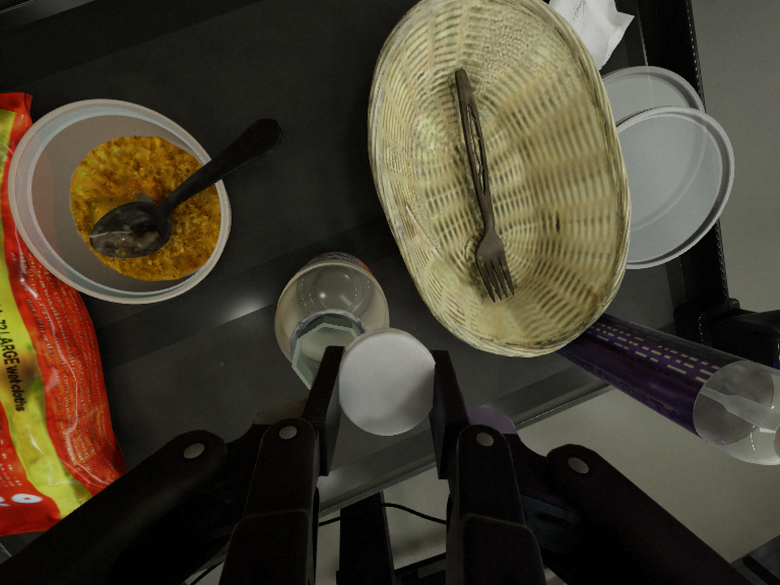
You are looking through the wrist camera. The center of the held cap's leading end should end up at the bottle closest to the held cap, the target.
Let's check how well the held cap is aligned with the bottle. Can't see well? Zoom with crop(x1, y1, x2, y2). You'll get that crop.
crop(240, 240, 570, 570)
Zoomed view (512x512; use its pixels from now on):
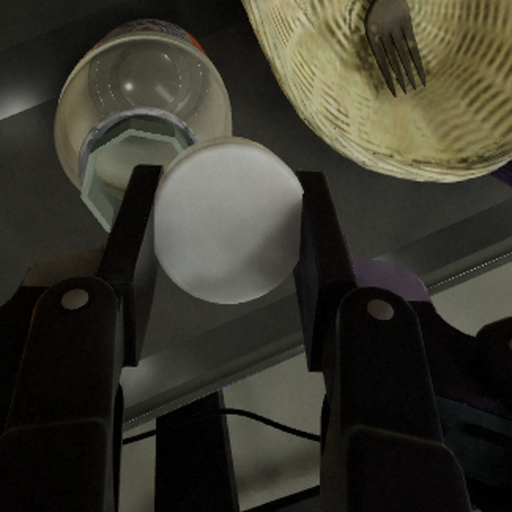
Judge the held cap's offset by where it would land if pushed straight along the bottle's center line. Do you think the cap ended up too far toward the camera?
No
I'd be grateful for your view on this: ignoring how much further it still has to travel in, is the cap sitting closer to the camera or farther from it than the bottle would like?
farther
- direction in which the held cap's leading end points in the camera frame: [-0.07, 0.04, 1.00]
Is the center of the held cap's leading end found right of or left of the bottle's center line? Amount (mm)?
20.0 mm right
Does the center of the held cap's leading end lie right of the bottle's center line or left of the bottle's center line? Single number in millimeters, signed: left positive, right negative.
-20.0
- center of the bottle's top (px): [140, 185]
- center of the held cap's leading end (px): [226, 208]
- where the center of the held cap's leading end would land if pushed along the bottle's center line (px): [223, 196]
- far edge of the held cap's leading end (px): [232, 281]
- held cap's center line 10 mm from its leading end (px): [229, 218]
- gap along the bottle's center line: 6.9 mm
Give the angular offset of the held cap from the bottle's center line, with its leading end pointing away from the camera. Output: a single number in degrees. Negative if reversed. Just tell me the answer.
13
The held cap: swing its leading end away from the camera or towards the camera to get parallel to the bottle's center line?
towards
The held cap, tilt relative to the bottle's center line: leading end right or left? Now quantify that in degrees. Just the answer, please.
2° right
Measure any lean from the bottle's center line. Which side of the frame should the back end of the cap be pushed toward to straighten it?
Right
